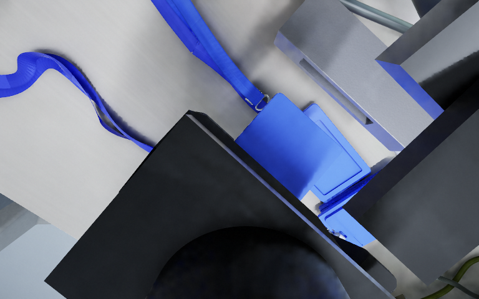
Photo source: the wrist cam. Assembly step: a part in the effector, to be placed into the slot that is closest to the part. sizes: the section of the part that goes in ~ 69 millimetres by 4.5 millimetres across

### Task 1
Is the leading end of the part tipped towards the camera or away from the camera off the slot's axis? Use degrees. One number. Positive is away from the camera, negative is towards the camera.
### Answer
0
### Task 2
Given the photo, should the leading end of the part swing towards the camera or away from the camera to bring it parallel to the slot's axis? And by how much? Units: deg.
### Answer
0°
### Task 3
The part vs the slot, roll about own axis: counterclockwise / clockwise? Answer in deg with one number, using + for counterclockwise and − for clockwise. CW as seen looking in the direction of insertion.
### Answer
-1
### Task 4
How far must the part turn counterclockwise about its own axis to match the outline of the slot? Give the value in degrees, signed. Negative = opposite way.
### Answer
+1
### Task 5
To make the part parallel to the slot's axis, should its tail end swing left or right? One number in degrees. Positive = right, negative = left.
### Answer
0
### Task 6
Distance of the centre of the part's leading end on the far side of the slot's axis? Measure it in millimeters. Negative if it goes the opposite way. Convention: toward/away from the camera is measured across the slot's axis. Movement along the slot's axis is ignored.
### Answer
-1.6
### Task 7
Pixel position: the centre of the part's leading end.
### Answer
(311, 120)
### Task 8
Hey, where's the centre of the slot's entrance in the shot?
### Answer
(335, 92)
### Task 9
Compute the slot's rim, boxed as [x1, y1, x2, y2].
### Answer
[298, 57, 374, 124]
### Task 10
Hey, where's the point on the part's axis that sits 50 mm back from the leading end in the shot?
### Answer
(269, 168)
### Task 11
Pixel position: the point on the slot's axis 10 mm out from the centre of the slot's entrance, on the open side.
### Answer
(327, 101)
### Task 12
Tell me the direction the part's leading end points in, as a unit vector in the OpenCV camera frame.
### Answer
[0.66, -0.75, 0.02]
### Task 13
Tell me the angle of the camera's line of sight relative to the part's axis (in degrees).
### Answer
70°
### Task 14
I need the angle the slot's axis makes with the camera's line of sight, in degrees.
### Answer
62°
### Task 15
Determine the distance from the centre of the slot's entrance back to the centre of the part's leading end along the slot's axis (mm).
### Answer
30.2 mm
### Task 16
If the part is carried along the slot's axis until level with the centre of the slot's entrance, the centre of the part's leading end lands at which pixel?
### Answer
(336, 92)
